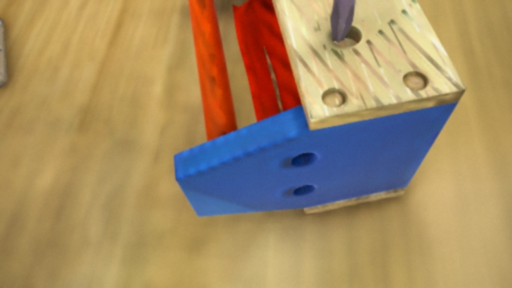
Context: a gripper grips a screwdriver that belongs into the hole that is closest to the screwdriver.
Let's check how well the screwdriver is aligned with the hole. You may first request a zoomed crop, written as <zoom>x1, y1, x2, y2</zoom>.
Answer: <zoom>290, 0, 390, 100</zoom>
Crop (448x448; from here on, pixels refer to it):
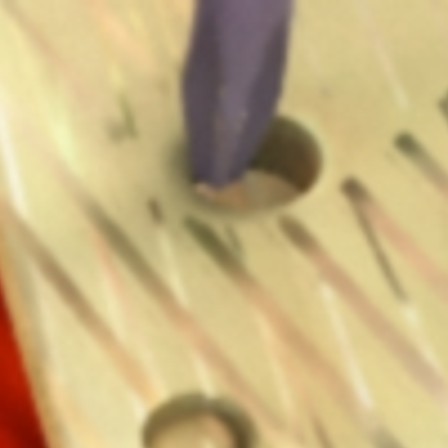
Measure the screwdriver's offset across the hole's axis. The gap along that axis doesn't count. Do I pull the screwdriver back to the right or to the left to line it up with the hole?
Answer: right
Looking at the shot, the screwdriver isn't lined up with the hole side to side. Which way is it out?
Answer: Left
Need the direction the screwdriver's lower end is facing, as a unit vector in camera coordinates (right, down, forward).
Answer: [0.05, 0.56, 0.83]
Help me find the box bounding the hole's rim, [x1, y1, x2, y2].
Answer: [185, 110, 322, 208]
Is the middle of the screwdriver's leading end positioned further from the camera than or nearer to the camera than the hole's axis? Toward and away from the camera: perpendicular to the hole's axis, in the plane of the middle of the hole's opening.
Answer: nearer
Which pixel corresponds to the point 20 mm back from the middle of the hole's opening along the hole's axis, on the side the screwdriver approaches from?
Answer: (276, 11)
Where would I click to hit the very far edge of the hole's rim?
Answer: (260, 110)
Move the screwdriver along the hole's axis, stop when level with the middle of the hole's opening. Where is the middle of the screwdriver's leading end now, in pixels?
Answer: (214, 197)
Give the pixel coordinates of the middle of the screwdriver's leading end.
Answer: (216, 178)
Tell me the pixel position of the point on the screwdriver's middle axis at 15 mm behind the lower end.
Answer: (235, 62)
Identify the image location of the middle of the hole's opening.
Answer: (253, 158)
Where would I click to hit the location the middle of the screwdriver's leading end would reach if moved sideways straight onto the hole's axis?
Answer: (256, 139)
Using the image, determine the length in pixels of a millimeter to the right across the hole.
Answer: 9.3
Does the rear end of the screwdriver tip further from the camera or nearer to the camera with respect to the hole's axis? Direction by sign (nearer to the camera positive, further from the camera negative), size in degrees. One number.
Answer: -4.3
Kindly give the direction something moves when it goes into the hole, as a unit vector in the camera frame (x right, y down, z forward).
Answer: [0.09, 0.50, 0.86]
